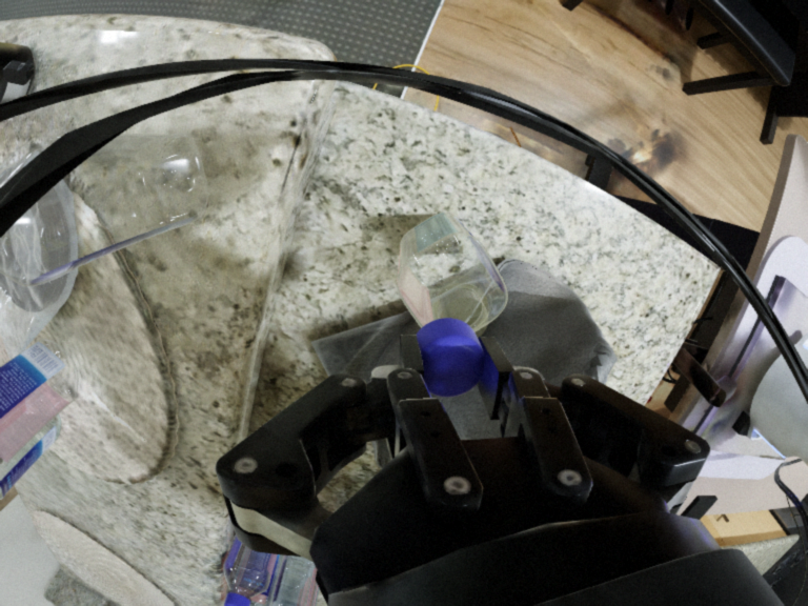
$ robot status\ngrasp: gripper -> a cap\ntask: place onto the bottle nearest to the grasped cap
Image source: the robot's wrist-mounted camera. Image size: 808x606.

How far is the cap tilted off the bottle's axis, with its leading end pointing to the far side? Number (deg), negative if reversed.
-2.6
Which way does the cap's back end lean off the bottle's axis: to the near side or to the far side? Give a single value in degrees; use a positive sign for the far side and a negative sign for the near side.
+2.6
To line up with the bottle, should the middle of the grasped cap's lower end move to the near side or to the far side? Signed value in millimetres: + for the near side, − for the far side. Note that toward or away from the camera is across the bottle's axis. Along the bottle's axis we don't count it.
+1
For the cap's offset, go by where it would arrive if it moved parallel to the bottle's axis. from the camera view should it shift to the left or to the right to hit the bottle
to the right
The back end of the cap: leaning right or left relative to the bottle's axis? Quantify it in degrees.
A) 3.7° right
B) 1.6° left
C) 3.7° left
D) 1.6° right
A
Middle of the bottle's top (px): x=464, y=320
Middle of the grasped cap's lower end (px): x=444, y=348
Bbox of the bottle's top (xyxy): [439, 297, 488, 343]
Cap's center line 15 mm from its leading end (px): x=450, y=365
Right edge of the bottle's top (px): x=488, y=314
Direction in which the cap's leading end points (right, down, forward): [-0.06, -0.37, 0.93]
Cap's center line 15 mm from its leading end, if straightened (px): x=447, y=364
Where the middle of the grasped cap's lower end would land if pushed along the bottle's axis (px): x=441, y=328
